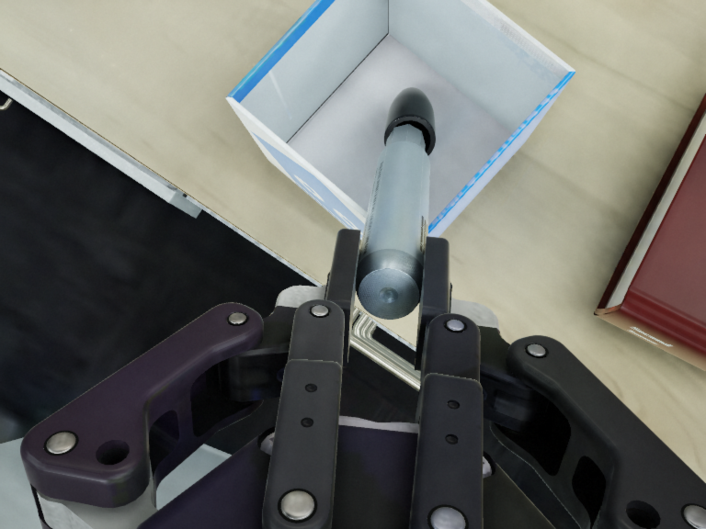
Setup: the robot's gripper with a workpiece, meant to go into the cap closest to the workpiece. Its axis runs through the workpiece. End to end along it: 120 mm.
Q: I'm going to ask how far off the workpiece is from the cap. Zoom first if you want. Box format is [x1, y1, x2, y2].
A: [360, 80, 480, 200]
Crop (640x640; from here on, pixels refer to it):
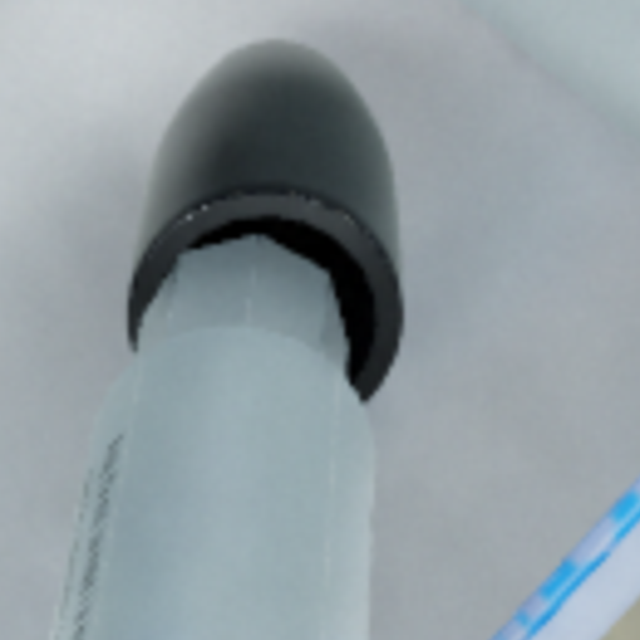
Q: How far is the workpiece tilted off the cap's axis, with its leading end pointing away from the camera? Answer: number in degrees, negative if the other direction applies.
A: 1
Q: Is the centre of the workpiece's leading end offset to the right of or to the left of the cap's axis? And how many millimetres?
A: Left, 1.5 mm
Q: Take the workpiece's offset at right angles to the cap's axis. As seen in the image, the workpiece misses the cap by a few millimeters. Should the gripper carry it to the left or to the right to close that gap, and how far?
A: To the right, 1.5 mm
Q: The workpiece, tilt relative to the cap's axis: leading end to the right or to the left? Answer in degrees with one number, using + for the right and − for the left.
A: 1
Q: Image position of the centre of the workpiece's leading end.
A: (244, 331)
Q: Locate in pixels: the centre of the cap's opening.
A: (264, 322)
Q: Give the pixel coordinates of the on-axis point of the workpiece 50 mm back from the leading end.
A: (210, 600)
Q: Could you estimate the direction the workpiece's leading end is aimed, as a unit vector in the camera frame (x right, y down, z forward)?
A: [0.11, -0.52, 0.85]
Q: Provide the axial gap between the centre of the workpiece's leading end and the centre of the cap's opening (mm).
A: 2.5 mm
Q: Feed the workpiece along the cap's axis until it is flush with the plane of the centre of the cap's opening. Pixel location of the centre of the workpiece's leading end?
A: (245, 320)
